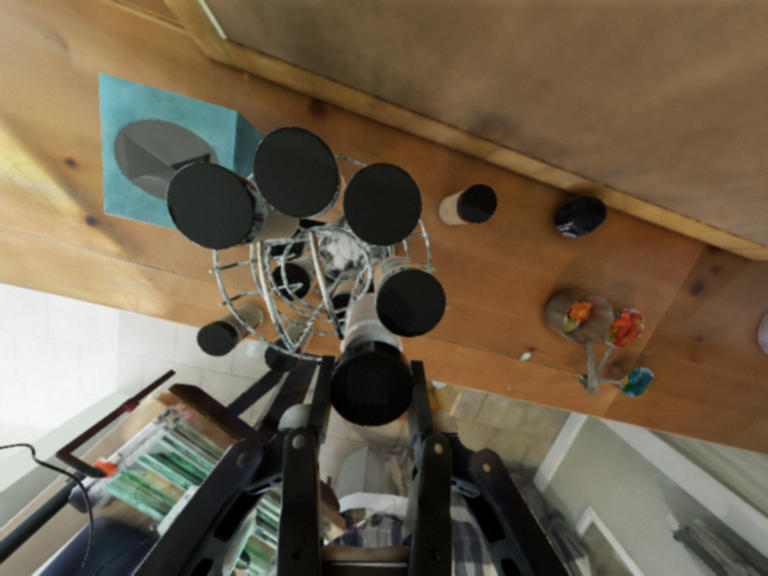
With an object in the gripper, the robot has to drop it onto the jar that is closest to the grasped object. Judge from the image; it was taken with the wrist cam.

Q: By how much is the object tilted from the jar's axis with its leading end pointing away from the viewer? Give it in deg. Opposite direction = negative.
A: 1.3

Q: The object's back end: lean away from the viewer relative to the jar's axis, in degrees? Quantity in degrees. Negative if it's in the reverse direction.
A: -1.3

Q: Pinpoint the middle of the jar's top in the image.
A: (371,359)

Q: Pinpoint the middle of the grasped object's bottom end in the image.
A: (372,376)

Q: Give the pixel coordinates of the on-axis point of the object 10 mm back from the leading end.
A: (372,388)

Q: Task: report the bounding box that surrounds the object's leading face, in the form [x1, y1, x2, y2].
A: [332, 340, 411, 410]

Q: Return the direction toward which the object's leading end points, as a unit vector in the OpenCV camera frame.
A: [-0.05, -0.22, 0.97]

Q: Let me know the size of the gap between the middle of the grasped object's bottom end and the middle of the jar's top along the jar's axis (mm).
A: 20.9 mm

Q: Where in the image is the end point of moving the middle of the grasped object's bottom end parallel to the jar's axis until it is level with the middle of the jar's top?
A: (371,356)
